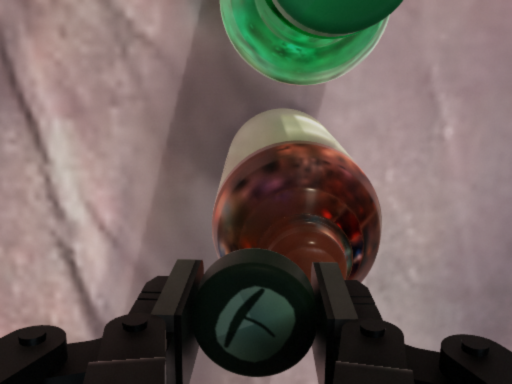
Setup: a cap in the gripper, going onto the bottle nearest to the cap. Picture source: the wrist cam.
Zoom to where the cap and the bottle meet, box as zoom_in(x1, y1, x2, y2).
zoom_in(120, 100, 370, 350)
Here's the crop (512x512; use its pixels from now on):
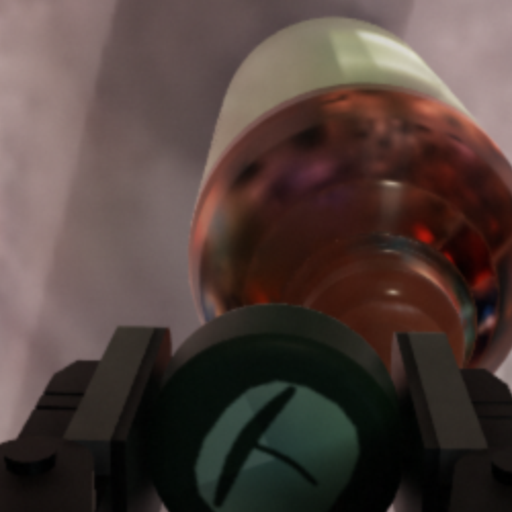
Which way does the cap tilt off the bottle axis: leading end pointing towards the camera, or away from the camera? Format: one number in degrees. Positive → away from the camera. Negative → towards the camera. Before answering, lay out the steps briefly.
If it were straight, the cap would be seen about 26° from end-on
It's seen about 23° from end-on
Its rear end leans 26 - 23 = 3° towards the camera, so its leading end points away from the camera
Answer: 3
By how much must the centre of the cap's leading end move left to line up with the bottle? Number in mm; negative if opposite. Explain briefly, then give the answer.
Leading end at [279, 409], bottle at [383, 365]
Gap along the axis ≈ 22.9 mm
Pushed straight on, it lands at [281, 339]
Its miss has a component of 99.7 px left
Scale that way ≈ 6.68 px/mm
Offset = 99.7 / 6.68 = 14.9 mm
Answer: -14.9
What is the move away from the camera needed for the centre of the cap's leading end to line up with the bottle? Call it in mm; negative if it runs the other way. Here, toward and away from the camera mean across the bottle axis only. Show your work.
Leading end at [279, 409], bottle at [383, 365]
Gap along the axis ≈ 22.9 mm
Pushed straight on, it lands at [281, 339]
Its miss has a component of 33.3 px towards the camera
Scale that way ≈ 6.19 px/mm
Offset = 33.3 / 6.19 = 5.4 mm
Answer: 5.4
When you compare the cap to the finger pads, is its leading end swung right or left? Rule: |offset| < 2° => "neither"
neither
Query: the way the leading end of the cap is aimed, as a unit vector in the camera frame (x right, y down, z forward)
[0.01, -0.20, 0.98]
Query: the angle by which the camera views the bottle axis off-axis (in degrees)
25°
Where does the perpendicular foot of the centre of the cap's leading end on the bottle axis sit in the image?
[397, 437]
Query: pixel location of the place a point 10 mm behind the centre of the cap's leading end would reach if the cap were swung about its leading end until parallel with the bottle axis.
[279, 446]
